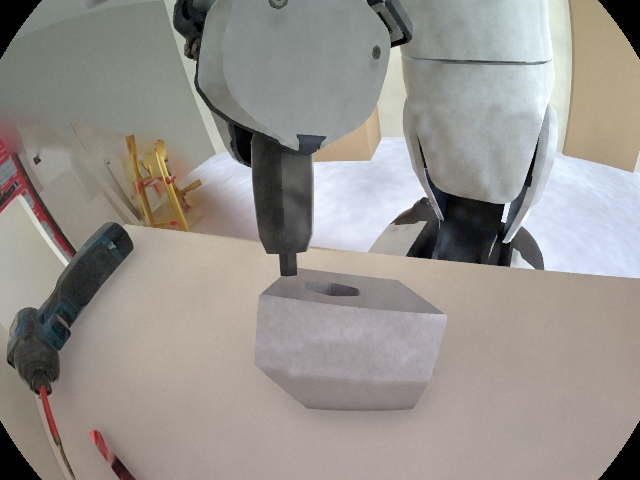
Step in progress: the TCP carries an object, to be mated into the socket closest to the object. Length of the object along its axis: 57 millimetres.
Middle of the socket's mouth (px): (331, 288)
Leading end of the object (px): (289, 274)
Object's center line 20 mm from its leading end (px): (285, 207)
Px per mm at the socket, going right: 3.1
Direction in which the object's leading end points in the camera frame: [0.05, 1.00, 0.07]
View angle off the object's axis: 78°
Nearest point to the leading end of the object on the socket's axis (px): (333, 277)
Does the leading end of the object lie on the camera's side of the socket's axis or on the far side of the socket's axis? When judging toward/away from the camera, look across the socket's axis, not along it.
Camera's side
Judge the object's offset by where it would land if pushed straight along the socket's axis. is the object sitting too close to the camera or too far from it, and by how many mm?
too close to the camera, 3.9 mm
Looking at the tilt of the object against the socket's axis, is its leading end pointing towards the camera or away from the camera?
Away
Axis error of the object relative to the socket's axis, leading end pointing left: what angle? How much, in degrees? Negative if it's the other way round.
-10
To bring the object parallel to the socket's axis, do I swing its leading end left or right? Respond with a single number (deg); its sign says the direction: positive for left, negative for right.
10
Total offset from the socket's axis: 14.1 mm
